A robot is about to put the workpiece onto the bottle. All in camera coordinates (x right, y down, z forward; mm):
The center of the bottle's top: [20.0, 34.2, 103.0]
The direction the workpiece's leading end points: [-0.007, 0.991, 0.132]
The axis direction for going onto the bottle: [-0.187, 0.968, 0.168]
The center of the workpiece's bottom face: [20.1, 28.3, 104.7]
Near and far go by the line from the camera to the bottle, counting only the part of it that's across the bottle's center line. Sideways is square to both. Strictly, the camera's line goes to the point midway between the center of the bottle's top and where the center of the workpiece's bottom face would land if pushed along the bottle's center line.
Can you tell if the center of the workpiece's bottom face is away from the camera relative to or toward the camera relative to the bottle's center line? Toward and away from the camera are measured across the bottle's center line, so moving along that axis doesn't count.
away

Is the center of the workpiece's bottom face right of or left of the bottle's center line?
left

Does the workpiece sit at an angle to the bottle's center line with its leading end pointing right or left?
right
